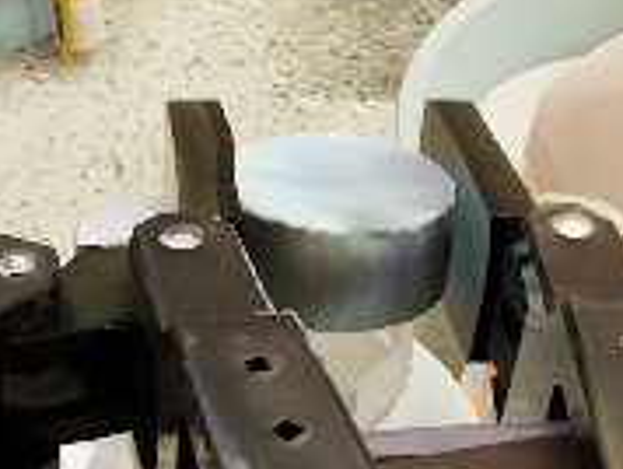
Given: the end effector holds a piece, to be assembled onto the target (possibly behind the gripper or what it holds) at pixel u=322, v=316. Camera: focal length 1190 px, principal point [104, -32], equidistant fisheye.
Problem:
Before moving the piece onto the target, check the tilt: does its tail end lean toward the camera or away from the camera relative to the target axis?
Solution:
Away

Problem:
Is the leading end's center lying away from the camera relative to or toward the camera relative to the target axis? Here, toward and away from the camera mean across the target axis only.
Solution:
Away

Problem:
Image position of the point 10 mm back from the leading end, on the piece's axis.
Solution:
[333, 206]

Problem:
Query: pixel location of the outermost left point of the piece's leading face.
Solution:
[207, 260]

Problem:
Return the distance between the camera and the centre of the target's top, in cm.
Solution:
16.6 cm

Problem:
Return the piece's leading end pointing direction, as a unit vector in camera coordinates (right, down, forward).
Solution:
[-0.02, 0.97, 0.24]

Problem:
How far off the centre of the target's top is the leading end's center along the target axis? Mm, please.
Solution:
7 mm

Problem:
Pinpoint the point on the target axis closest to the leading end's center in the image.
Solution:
[325, 286]

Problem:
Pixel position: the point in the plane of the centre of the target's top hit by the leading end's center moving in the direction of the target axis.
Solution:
[323, 302]
